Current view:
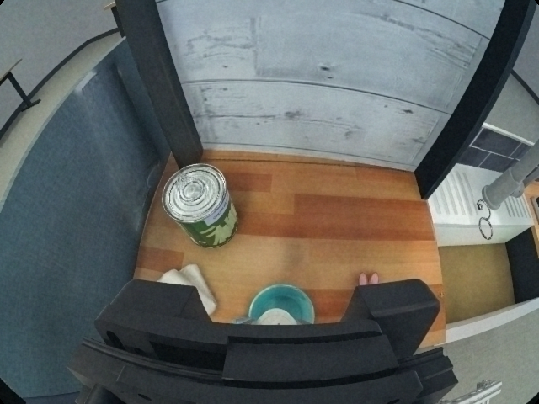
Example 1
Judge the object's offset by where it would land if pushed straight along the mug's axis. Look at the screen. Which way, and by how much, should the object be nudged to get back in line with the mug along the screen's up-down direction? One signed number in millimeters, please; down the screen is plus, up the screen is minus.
-8.0 mm
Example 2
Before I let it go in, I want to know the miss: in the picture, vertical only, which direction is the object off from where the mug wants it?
Down
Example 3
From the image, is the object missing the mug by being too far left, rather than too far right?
Yes
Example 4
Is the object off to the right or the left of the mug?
It's off to the left.
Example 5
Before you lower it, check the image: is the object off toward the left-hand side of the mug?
Yes
